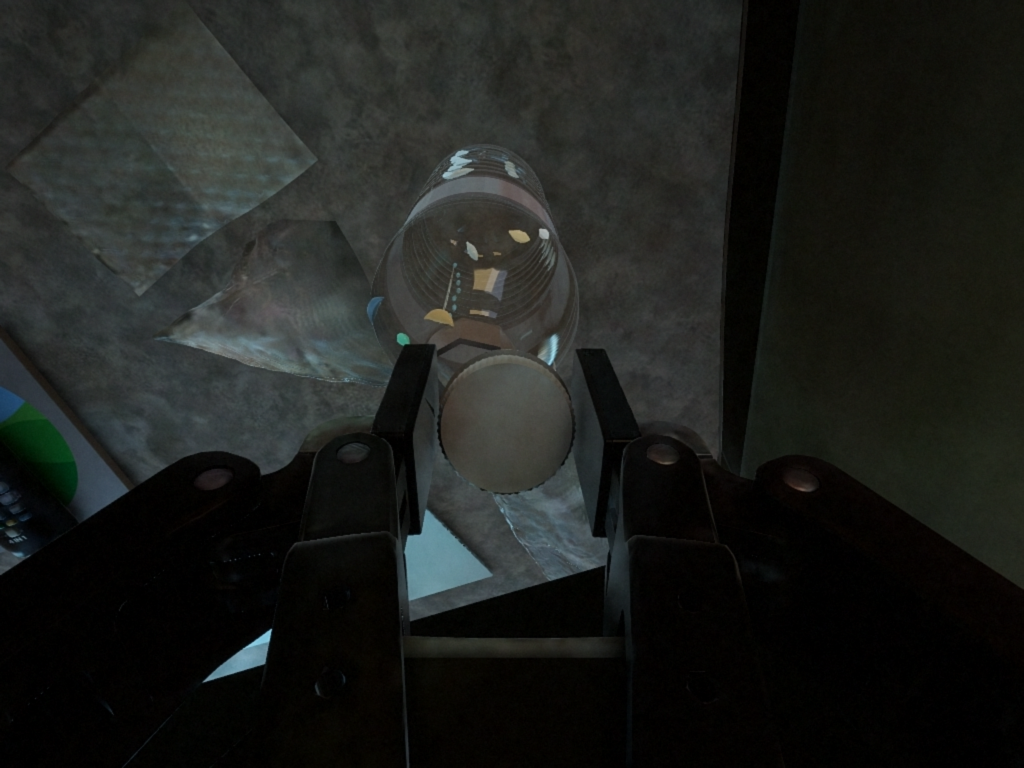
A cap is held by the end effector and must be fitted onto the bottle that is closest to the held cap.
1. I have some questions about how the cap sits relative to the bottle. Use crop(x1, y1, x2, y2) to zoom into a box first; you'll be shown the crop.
crop(350, 270, 670, 590)
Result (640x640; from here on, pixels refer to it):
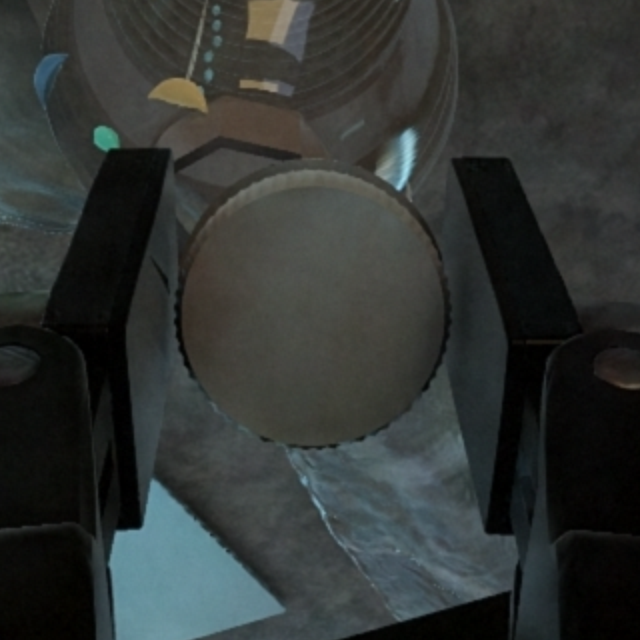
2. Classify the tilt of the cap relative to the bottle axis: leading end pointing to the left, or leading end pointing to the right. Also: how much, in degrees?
right, 1 degree
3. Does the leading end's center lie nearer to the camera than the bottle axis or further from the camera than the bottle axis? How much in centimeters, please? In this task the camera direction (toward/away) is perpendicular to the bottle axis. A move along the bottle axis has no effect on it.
further, 0.3 cm
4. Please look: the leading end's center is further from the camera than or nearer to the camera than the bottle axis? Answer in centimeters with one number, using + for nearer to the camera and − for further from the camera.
-0.3
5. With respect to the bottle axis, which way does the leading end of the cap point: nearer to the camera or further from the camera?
further
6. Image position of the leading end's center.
x=311, y=291
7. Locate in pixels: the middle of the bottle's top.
x=238, y=228
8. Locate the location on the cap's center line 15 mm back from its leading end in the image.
x=313, y=316
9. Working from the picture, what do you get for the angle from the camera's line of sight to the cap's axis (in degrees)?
10 degrees
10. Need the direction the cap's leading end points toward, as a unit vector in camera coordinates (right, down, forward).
[-0.02, -0.11, 0.99]
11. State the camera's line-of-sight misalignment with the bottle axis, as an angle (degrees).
30 degrees
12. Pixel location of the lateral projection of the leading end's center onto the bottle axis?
x=235, y=263
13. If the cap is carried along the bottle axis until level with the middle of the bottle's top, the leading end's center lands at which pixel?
x=311, y=256
